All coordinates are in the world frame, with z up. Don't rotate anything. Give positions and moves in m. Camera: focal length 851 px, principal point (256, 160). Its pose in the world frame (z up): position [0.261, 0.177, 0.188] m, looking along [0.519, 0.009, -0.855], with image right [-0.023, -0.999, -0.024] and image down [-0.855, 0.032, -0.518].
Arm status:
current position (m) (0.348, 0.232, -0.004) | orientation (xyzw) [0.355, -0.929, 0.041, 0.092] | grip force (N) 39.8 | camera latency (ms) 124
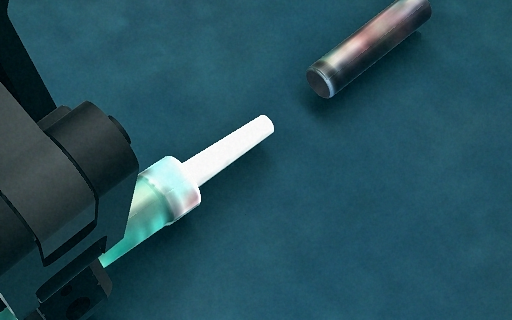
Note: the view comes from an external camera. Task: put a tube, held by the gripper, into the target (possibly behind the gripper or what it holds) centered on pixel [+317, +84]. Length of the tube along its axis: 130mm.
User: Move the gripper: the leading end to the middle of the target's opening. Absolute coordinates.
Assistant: (0.362, 0.217, -0.004)
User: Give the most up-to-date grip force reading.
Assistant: 39.8 N
